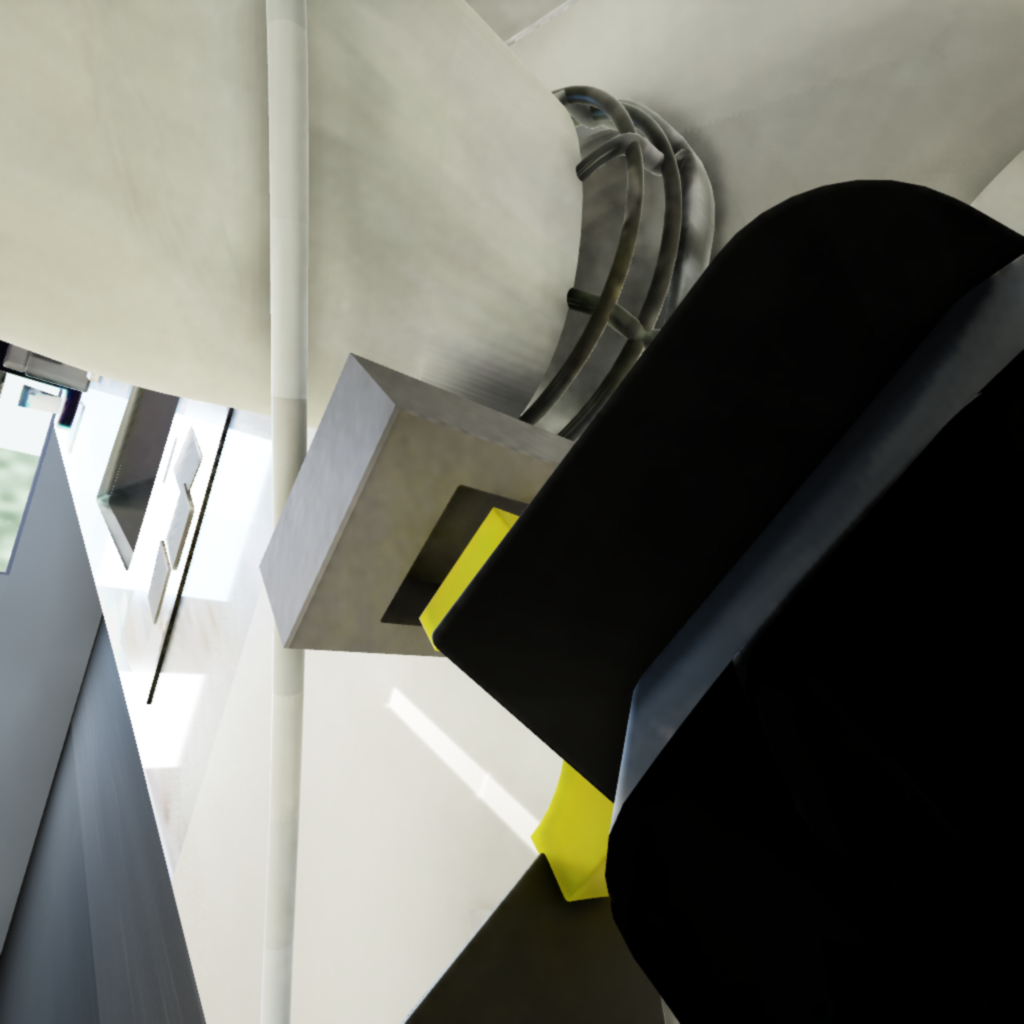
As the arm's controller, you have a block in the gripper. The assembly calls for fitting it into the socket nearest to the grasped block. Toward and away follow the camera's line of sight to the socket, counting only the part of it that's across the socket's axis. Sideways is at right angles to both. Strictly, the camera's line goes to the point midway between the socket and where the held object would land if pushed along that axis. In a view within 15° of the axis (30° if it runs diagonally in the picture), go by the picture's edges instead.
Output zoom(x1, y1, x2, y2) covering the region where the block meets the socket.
zoom(330, 410, 700, 780)
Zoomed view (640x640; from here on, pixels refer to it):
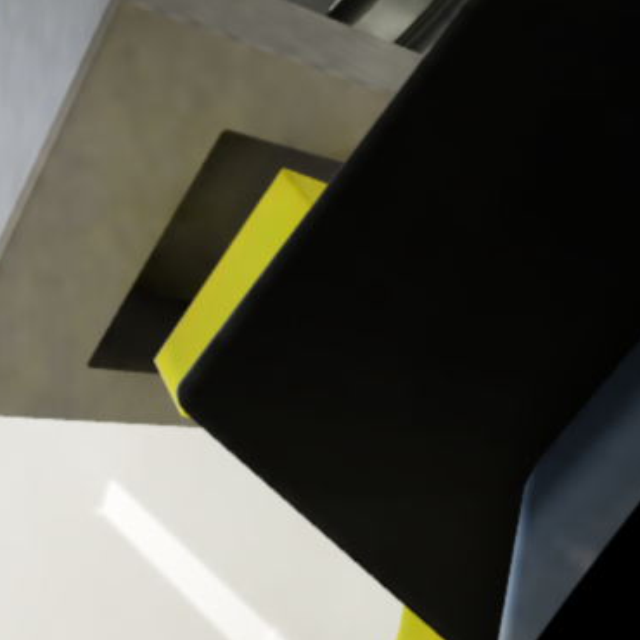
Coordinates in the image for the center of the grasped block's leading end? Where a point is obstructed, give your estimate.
(313, 292)
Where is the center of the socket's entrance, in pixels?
(275, 274)
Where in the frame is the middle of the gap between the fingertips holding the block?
(570, 634)
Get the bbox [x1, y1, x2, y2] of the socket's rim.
[87, 125, 444, 389]
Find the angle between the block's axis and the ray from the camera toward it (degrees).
46
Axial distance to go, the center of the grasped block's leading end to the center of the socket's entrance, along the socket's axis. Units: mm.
1 mm
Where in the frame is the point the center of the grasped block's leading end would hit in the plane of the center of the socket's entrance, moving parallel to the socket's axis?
(308, 286)
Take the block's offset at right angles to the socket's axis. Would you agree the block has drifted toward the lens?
No
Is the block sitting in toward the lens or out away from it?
out
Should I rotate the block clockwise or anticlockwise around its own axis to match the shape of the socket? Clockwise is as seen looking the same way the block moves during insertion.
anticlockwise
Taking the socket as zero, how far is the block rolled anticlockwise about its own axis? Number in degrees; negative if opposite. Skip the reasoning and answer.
-4
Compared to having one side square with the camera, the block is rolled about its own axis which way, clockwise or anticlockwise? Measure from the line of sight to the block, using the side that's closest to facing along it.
anticlockwise
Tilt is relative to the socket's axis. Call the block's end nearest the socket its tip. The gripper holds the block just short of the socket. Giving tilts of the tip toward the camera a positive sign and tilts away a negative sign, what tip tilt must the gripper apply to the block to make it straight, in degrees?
+3°
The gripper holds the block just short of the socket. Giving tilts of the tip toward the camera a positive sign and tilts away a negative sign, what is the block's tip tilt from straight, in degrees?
-3°
